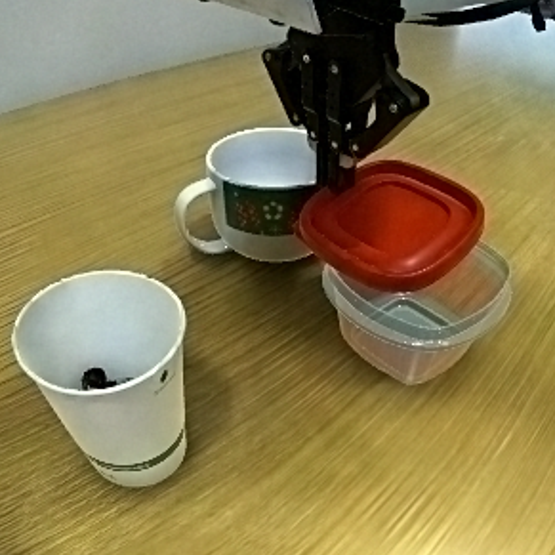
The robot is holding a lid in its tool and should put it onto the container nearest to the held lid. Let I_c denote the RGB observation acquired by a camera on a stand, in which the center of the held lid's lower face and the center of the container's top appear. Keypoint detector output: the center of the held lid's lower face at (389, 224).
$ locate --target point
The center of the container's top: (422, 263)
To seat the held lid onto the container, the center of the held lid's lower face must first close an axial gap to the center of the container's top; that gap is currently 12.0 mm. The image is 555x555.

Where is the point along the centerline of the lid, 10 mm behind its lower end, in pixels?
(389, 213)
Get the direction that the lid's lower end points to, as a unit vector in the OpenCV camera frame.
[0.07, 0.84, 0.55]
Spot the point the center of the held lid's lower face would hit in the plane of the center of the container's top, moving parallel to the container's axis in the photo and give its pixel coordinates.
(387, 238)
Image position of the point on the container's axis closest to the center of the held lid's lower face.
(425, 249)
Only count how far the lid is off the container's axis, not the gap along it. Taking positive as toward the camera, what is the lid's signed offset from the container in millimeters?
-23.4 mm
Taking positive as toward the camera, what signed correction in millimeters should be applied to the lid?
+23.4 mm
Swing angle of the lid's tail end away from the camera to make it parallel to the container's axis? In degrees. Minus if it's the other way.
8
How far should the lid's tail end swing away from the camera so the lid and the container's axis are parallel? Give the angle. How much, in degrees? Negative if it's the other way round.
8
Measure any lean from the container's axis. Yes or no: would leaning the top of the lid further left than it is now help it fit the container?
no
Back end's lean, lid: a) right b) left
b
